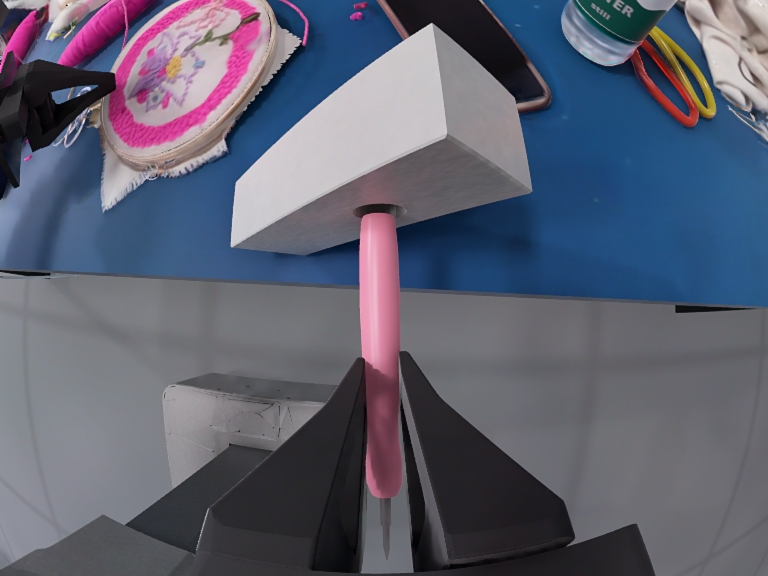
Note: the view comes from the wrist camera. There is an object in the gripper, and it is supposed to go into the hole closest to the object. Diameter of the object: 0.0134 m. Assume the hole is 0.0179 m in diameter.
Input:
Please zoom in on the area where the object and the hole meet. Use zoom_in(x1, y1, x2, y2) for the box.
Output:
zoom_in(290, 180, 490, 380)
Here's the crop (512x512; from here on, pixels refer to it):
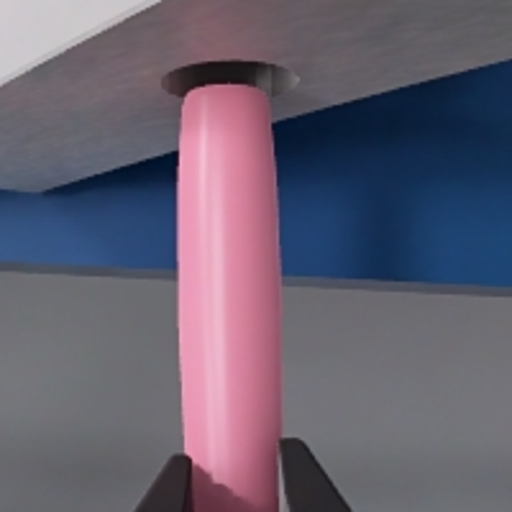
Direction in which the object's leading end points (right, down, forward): [-0.02, -1.00, 0.07]
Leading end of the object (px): [225, 95]
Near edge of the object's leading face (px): [225, 82]
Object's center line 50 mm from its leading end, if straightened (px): [233, 470]
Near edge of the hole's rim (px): [229, 60]
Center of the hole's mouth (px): [229, 82]
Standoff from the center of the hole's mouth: 0.4 mm
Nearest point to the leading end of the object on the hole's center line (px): [229, 85]
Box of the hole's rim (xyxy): [159, 59, 298, 102]
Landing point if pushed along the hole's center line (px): [225, 92]
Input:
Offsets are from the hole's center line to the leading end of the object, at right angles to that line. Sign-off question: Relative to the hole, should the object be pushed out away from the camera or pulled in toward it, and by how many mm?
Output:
In toward the camera, 4.4 mm
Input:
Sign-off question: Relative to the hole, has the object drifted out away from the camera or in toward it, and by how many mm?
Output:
Out away from the camera, 4.4 mm
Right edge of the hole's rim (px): [298, 81]
